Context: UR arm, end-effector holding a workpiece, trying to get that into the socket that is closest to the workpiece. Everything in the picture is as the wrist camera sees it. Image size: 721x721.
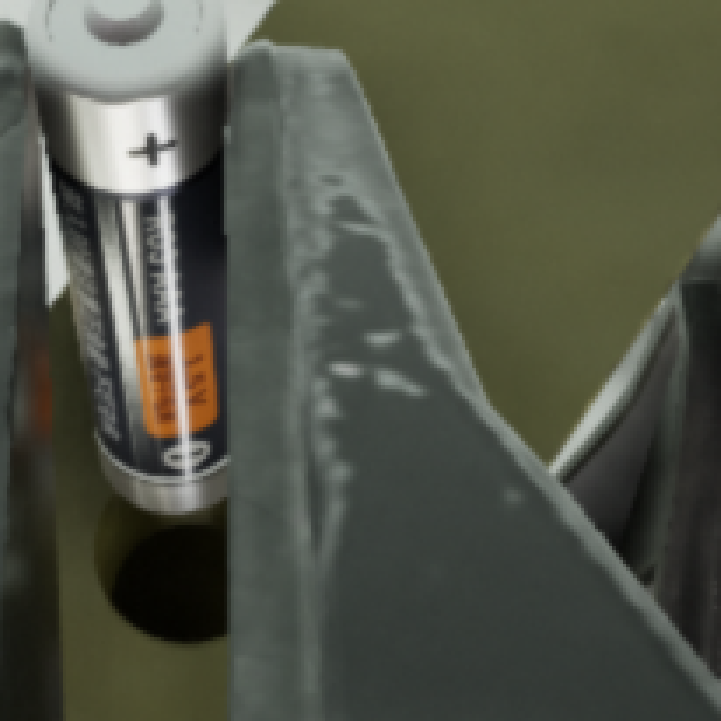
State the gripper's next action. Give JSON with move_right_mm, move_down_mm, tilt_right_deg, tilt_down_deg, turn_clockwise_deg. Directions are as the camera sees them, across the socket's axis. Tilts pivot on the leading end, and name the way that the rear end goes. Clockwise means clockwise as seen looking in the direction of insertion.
{"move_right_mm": 0.6, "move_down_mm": 5.6, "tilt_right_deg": 2, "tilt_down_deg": 18, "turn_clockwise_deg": 0}
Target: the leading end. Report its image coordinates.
(176, 451)
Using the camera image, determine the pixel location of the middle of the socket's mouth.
(187, 549)
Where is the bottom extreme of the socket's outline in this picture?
(188, 643)
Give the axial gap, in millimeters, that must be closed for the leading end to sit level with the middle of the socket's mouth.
Can't tell exactly when looking along the axis: roughly 0 to 9 mm. A side view would help.
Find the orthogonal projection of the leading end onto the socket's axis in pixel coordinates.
(186, 535)
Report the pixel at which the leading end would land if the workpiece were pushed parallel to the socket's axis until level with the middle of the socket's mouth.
(178, 468)
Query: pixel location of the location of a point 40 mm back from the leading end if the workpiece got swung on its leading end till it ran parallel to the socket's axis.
(160, 274)
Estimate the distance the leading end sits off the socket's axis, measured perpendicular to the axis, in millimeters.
5.7 mm
